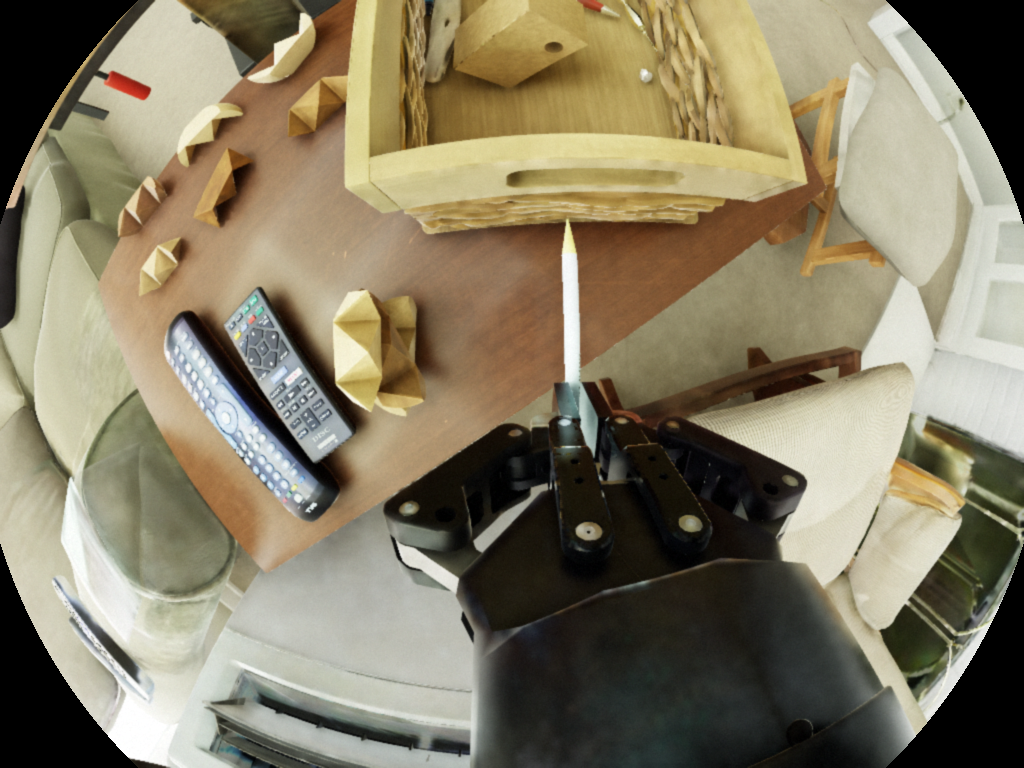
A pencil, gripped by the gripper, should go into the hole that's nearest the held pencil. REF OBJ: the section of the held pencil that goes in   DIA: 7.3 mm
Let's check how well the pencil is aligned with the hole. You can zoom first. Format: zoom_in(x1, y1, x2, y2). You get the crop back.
zoom_in(410, 10, 760, 360)
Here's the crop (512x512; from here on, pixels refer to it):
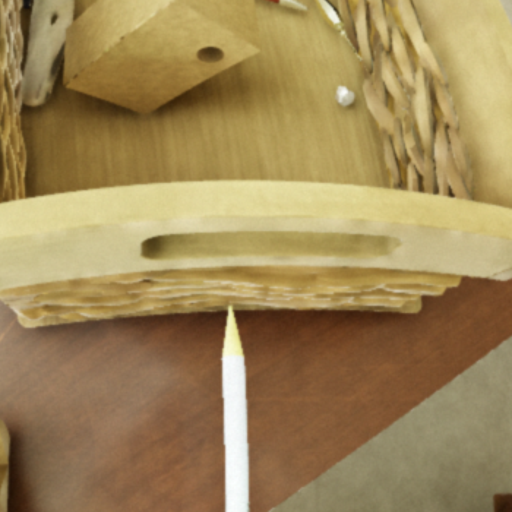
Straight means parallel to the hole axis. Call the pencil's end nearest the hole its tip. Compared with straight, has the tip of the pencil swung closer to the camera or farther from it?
farther
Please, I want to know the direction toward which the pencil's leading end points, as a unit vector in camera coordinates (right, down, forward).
[-0.02, -1.00, -0.09]
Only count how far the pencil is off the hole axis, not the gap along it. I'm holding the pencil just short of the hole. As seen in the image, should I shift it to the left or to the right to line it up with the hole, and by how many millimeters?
To the left, 2 mm
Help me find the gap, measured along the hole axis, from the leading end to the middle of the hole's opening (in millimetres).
111 mm
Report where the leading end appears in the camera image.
(230, 306)
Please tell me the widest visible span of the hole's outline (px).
28 px
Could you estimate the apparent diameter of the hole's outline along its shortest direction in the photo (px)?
16 px
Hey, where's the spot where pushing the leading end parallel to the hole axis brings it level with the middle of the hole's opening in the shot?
(215, 55)
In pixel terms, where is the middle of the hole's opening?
(210, 54)
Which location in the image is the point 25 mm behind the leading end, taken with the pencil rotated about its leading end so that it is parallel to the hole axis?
(232, 377)
